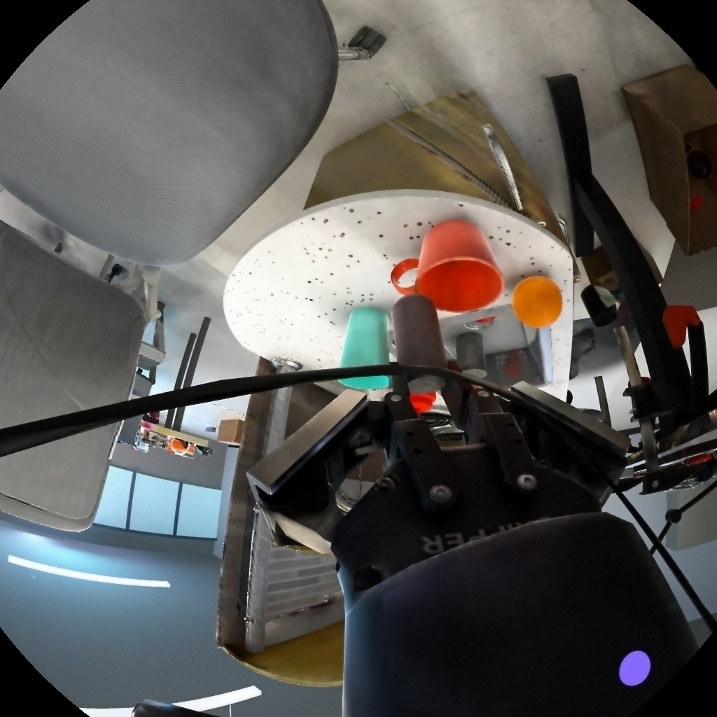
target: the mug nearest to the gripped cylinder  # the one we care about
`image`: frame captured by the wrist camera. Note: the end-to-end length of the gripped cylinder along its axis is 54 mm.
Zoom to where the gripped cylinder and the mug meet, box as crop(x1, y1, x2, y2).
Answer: crop(320, 170, 600, 450)
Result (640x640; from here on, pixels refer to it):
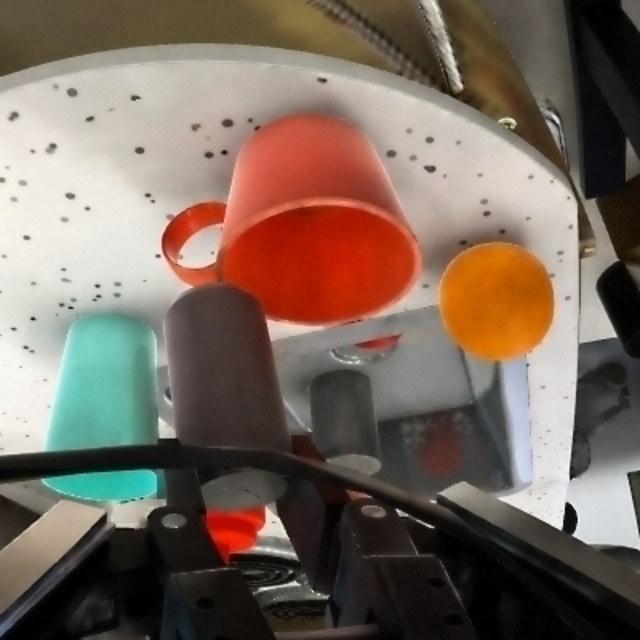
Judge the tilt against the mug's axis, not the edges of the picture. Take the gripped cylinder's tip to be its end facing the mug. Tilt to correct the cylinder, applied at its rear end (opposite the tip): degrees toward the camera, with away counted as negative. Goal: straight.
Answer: -3.7°
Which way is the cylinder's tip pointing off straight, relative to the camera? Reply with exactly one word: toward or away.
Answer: away
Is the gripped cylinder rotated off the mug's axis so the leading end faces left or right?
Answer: left
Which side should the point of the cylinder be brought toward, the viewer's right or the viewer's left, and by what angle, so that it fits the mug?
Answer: The viewer's right, 8.2°
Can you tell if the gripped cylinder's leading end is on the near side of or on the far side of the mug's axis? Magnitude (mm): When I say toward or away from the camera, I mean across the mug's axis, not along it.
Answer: 0 mm
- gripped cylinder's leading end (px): (211, 309)
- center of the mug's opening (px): (319, 270)
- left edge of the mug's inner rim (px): (223, 273)
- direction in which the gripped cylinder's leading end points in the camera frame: [-0.03, -0.87, 0.50]
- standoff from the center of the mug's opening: 12 mm
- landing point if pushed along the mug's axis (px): (211, 275)
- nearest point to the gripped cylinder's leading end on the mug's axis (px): (323, 305)
